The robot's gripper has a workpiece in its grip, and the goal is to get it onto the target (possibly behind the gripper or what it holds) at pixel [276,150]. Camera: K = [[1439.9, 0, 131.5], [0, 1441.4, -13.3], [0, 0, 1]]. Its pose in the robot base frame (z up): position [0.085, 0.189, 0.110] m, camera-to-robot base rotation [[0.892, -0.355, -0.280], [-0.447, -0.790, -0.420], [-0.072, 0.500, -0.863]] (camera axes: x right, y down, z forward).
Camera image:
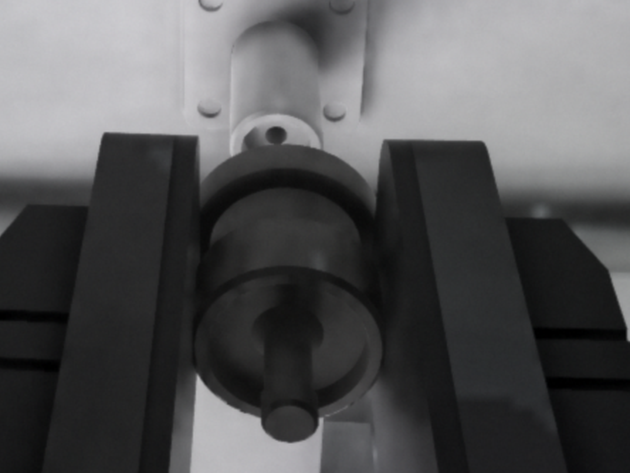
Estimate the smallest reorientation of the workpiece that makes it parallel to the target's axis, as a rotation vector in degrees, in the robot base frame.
[3, -1, 0]

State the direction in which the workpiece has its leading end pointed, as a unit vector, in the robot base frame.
[-0.02, -0.06, -1.00]

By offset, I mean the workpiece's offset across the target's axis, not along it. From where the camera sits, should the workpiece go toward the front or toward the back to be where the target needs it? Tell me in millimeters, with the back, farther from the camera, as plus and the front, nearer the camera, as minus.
+4.3 mm

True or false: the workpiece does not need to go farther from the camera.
False

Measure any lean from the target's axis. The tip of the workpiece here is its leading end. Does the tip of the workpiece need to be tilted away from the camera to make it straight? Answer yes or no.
no

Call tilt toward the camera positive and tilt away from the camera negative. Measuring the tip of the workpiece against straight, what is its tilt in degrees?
-4°

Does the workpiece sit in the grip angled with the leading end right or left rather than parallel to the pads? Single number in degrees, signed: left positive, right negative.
0

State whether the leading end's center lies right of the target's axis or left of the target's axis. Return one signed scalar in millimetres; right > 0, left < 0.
0.5

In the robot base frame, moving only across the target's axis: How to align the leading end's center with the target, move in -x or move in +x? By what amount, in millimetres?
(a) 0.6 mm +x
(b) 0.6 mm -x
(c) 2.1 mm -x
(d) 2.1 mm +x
c

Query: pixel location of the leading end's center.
(284, 221)

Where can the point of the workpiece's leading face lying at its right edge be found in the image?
(380, 220)

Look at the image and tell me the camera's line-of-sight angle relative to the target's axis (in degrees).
36

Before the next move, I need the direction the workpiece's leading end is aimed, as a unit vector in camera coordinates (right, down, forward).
[0.08, -0.44, 0.89]

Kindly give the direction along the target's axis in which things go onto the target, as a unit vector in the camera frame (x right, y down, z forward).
[0.07, -0.50, 0.86]

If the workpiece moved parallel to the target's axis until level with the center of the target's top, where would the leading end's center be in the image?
(280, 110)
